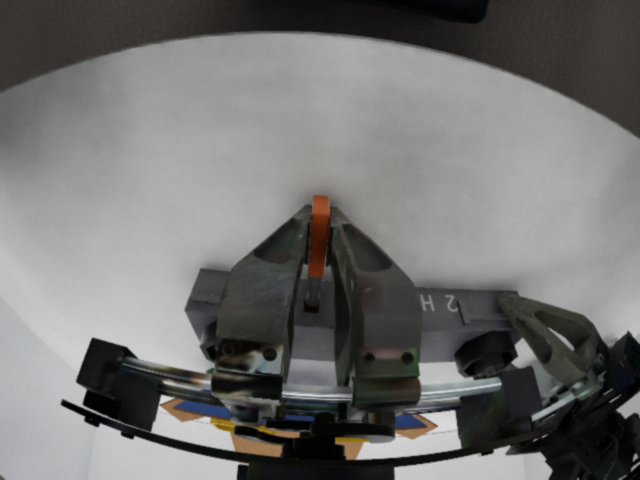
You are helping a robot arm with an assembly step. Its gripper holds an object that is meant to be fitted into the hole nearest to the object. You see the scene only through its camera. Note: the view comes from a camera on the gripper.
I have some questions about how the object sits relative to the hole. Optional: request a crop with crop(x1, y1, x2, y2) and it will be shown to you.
crop(260, 250, 360, 350)
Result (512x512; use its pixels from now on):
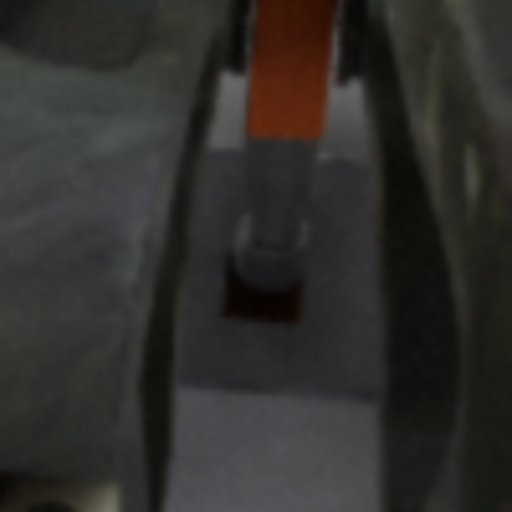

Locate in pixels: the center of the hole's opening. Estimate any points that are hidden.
(264, 288)

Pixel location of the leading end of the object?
(269, 269)

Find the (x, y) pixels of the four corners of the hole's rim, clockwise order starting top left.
(227, 253), (306, 259), (303, 324), (221, 318)

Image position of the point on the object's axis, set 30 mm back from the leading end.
(286, 70)

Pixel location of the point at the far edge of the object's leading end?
(272, 246)

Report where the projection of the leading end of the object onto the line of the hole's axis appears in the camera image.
(265, 281)

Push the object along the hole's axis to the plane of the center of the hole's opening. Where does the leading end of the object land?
(269, 276)

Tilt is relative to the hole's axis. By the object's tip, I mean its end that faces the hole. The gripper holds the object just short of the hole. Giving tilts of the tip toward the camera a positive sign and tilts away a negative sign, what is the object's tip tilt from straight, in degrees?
+8°

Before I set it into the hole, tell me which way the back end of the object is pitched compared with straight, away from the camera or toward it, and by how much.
Away from the camera by 8°

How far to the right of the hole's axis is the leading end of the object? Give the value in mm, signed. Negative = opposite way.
+0.3

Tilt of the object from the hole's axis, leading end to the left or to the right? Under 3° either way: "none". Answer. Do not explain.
none

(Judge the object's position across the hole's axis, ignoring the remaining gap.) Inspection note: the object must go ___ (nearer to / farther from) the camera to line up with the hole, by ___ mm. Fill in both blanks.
Nearer to, 1.8 mm

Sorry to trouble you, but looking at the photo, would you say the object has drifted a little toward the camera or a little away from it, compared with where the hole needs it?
away
